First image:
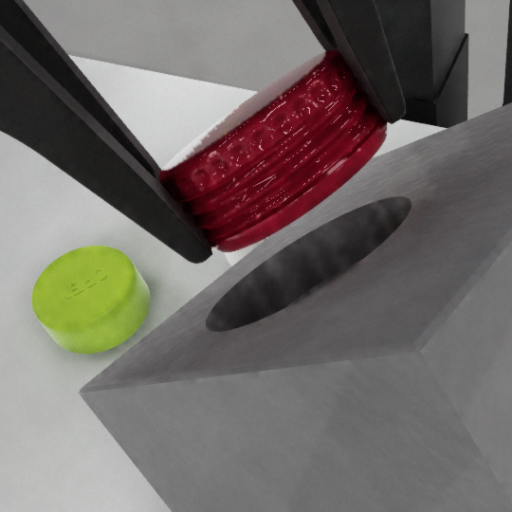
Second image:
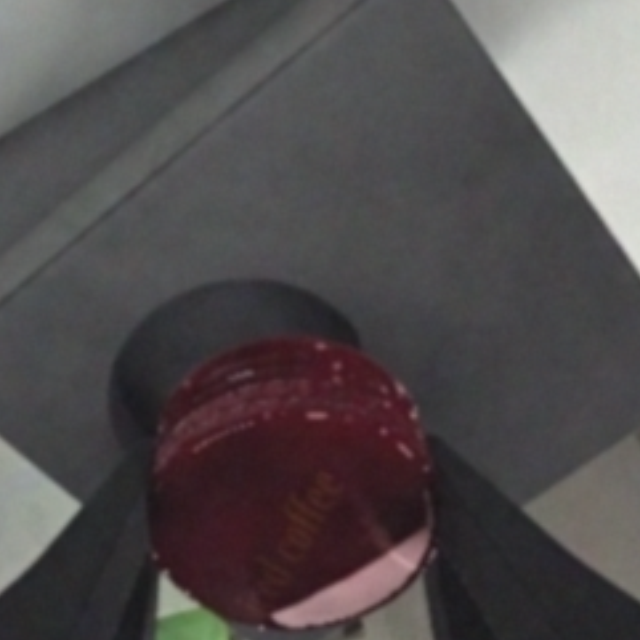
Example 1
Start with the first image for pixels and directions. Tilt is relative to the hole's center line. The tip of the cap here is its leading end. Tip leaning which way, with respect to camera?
Away from the camera.
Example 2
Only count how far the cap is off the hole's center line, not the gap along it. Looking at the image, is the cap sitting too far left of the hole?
No
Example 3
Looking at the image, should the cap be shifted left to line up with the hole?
Yes
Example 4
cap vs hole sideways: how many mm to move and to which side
6 mm, left
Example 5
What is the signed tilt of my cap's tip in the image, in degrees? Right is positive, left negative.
5°
